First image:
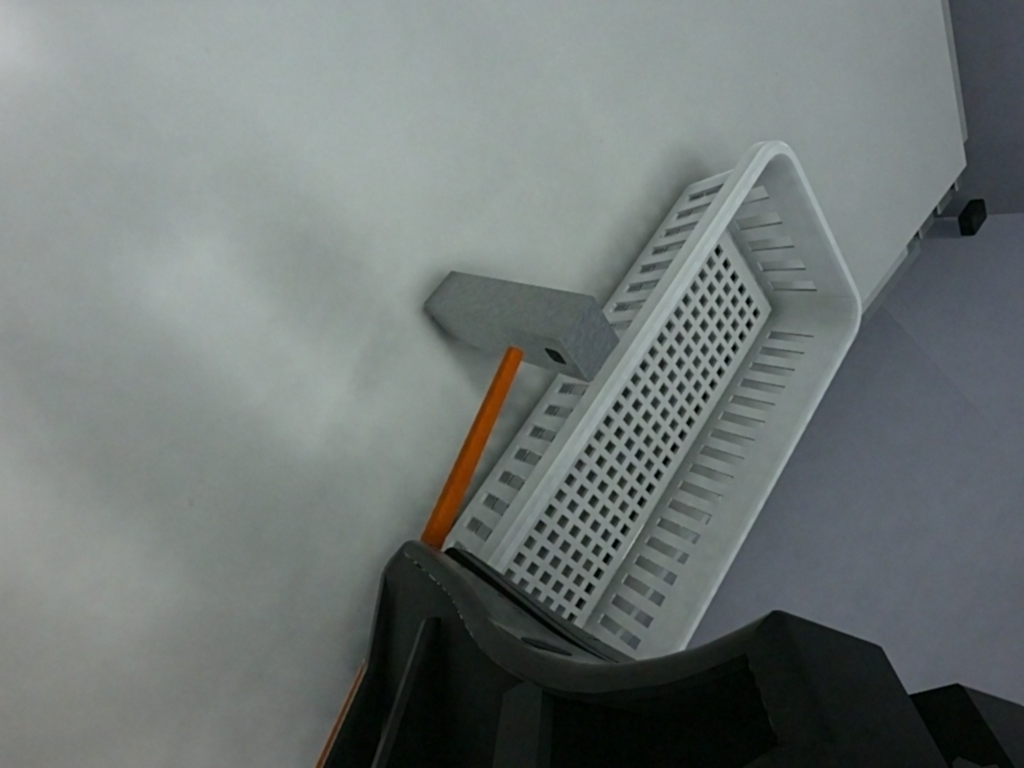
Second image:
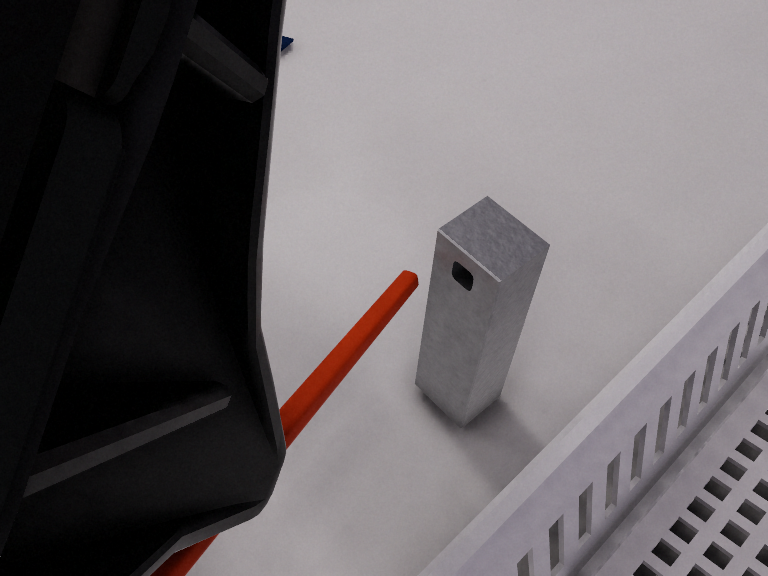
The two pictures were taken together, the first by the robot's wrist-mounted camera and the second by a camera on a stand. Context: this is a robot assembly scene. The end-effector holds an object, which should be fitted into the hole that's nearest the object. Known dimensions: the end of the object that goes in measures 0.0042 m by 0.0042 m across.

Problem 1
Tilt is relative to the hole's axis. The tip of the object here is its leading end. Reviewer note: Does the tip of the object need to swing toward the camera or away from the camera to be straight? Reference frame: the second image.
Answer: The tip needs to swing 10° toward the camera.
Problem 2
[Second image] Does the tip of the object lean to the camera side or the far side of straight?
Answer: It leans to the far side, by 10°.
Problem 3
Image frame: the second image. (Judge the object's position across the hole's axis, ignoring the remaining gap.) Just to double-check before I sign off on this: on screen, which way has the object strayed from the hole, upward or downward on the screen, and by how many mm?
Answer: Upward, 6 mm
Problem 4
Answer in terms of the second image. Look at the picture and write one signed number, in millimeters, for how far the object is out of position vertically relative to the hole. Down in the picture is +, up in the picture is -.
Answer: -6 mm
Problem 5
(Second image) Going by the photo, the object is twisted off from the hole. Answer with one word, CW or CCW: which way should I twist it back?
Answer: CW
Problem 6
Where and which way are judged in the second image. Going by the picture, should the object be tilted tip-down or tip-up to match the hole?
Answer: tip-down
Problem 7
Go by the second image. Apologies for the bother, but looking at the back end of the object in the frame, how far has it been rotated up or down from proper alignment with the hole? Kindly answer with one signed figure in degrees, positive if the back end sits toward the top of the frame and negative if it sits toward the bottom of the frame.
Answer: -12°
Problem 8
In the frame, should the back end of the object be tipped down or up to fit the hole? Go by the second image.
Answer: up
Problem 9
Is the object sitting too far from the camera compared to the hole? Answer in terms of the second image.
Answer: Yes
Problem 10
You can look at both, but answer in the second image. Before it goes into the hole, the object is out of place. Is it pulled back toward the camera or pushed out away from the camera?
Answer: Pushed out
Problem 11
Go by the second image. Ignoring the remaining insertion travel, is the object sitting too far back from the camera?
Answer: Yes.
